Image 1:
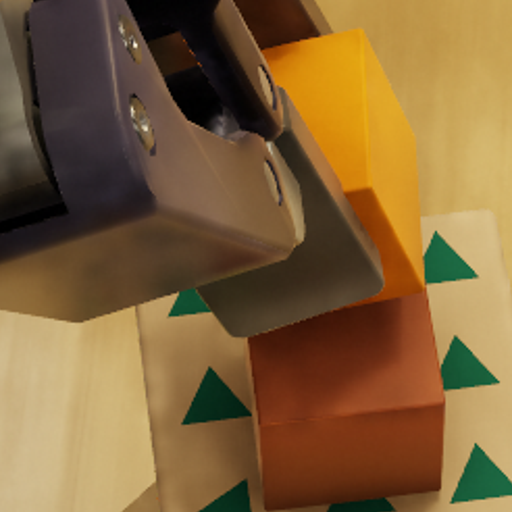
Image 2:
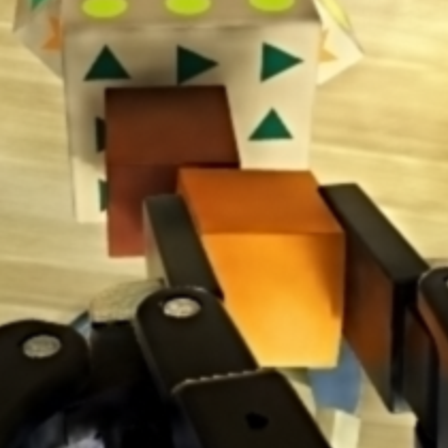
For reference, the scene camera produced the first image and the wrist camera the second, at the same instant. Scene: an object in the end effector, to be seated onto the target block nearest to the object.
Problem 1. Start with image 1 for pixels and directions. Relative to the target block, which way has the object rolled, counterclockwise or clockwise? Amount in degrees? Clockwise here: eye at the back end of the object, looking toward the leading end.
clockwise, 5°
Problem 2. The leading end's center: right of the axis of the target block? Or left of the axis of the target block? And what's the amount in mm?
left, 1.3 mm
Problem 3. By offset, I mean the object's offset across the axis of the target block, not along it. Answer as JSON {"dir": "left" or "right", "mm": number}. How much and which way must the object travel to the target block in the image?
{"dir": "right", "mm": 1.3}
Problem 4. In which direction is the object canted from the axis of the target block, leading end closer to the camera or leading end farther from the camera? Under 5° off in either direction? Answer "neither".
neither
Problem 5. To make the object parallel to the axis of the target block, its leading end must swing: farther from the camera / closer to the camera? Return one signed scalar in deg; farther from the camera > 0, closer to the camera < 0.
2
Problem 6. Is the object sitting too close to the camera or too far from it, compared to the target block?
Too far
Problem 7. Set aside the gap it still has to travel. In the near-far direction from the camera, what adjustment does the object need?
Move it nearer the camera.
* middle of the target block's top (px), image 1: [340, 330]
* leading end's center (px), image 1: [329, 232]
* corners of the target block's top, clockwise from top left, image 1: [236, 258], [419, 237], [447, 404], [258, 426]
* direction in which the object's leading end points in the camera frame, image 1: [0.27, 0.54, 0.80]
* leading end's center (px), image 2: [238, 229]
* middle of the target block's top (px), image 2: [172, 212]
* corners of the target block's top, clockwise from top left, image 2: [104, 164], [242, 161], [235, 256], [107, 259]
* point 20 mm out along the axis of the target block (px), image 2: [180, 290]
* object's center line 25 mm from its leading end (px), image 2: [270, 300]
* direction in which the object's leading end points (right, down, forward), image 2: [-0.06, -0.28, 0.96]
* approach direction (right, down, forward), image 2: [0.00, -0.54, 0.84]
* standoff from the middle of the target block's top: 4.9 mm
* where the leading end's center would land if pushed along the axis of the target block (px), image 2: [235, 211]
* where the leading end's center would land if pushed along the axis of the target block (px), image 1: [329, 251]
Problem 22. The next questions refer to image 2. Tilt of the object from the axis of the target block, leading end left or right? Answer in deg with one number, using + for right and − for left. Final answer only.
-6
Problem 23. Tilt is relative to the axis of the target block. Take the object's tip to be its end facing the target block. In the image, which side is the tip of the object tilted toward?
Left
